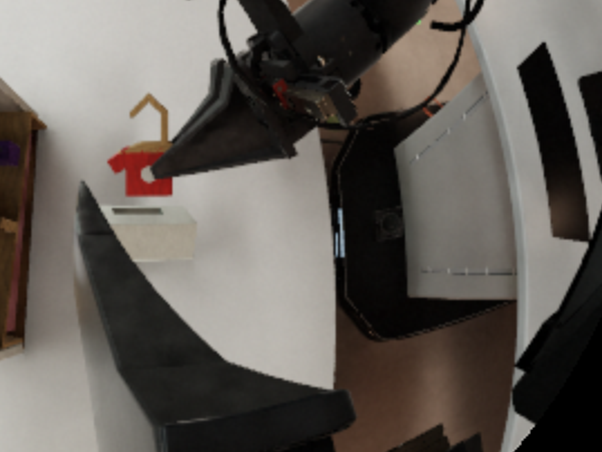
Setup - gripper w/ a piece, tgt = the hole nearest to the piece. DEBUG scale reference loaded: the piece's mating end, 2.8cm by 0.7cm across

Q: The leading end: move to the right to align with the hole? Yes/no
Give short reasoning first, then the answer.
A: Leading end at [148, 194], hole at [137, 211]
Gap along the axis ≈ 13.8 mm
Pushed straight in, it lands at [146, 215]
Its miss has a component of 9.5 px to the right
Scale that way ≈ 1.6 px/mm
Offset = 9.5 / 1.6 = 5.9 mm
Answer: No
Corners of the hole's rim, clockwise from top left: [111, 207], [160, 208], [163, 214], [113, 214]
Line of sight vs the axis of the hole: 69°
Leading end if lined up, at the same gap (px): [139, 190]
